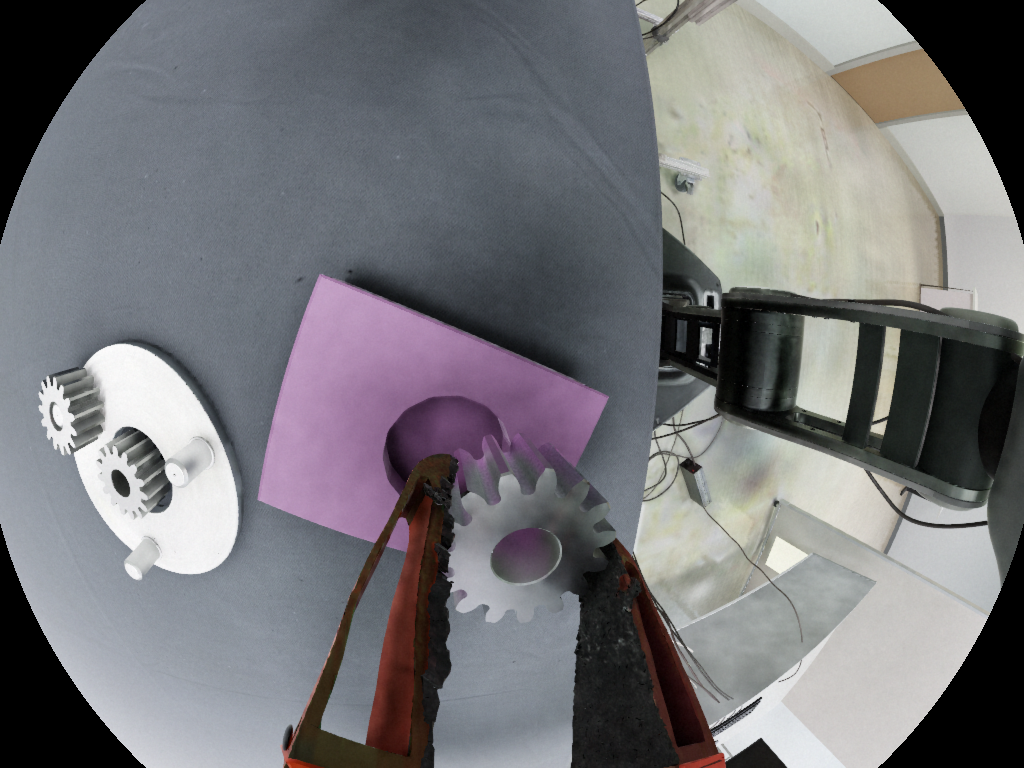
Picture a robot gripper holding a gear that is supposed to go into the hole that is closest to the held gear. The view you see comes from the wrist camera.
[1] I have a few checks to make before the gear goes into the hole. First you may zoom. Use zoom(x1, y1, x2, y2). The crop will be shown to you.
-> zoom(310, 340, 610, 640)
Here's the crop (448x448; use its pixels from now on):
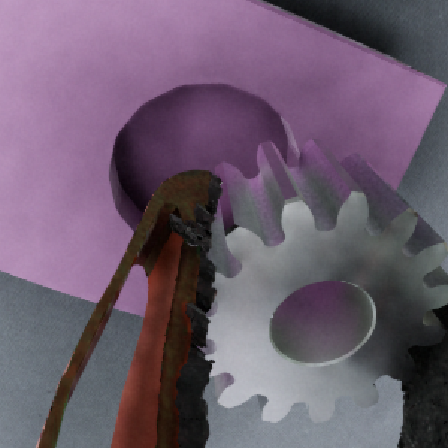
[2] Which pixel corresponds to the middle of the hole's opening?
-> [206, 177]
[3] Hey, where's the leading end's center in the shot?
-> [291, 246]
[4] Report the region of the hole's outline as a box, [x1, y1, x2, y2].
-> [110, 83, 301, 259]
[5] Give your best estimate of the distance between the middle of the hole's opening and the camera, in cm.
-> 13.2 cm
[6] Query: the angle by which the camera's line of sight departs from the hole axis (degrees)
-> 24 degrees
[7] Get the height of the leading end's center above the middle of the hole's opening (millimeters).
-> 35.9 mm
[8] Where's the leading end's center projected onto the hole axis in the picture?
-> [223, 256]
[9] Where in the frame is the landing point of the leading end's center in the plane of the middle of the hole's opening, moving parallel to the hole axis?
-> [257, 171]
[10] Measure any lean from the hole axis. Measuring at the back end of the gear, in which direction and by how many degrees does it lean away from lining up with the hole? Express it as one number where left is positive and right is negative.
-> +2°
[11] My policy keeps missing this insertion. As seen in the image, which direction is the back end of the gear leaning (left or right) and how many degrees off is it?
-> Left, 2 degrees
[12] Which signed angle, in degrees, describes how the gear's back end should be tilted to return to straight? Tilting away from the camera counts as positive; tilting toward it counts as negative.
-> +3°
